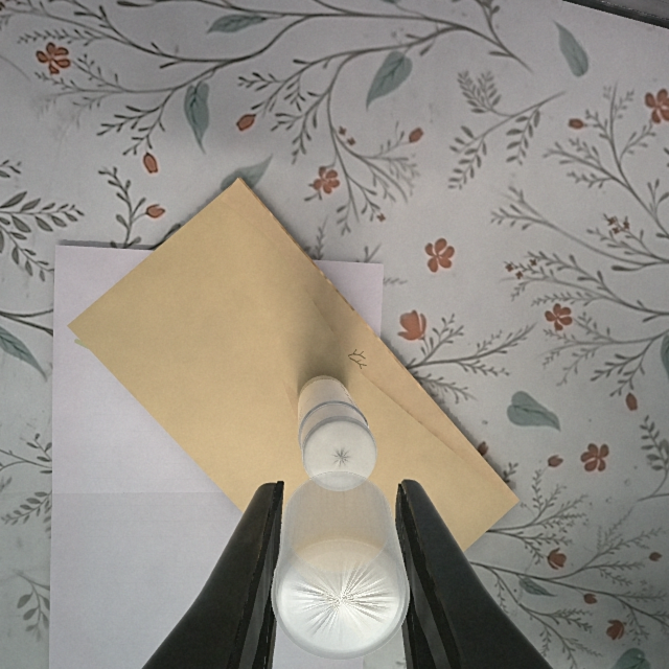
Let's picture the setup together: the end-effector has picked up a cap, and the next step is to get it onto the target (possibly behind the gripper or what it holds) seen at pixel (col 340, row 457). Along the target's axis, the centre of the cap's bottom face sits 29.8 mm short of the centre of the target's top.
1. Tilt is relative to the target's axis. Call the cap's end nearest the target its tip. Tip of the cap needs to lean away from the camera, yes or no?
Yes
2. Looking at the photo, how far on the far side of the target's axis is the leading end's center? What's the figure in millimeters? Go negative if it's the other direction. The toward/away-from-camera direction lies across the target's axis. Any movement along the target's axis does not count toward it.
5
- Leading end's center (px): (337, 523)
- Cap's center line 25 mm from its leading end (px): (340, 599)
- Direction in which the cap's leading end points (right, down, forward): [-0.01, -0.14, 0.99]
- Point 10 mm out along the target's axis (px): (344, 468)
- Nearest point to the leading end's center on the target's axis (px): (353, 497)
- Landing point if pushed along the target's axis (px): (329, 477)
